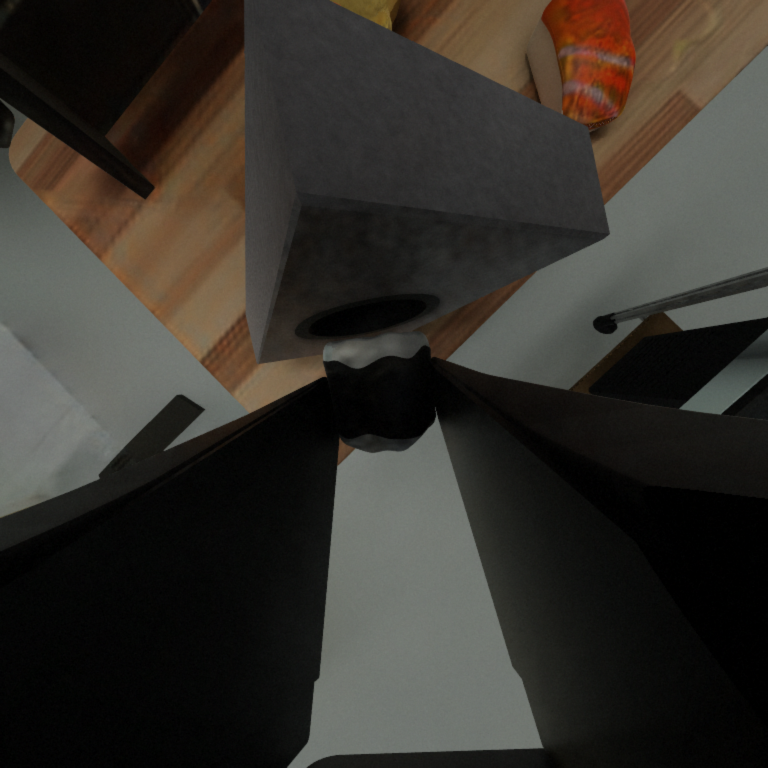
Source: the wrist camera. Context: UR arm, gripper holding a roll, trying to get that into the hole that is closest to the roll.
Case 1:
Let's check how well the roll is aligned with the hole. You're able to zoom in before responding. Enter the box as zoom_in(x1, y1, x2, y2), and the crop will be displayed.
zoom_in(290, 270, 500, 480)
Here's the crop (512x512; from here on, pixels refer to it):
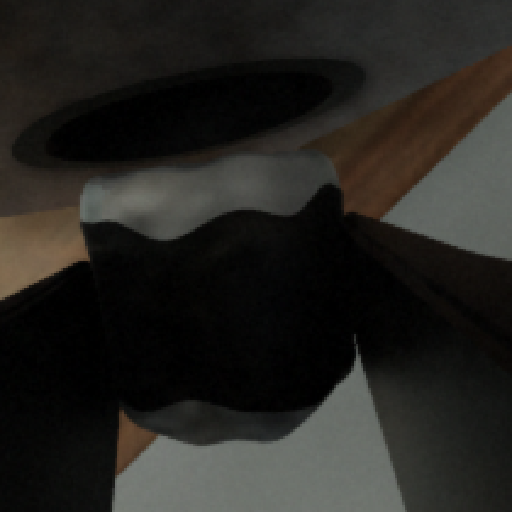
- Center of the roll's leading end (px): (203, 161)
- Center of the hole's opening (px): (190, 124)
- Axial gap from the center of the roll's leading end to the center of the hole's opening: 5.3 mm
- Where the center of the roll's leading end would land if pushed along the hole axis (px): (194, 121)

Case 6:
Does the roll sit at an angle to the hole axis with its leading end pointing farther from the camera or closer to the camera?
Closer

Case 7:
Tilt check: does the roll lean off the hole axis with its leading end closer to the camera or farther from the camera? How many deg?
Closer, 5 degrees

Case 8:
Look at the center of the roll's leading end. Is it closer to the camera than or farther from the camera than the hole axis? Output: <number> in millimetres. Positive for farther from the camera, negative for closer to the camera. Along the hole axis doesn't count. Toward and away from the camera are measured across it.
-0.8

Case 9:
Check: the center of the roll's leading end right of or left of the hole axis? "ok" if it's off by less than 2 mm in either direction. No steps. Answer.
ok
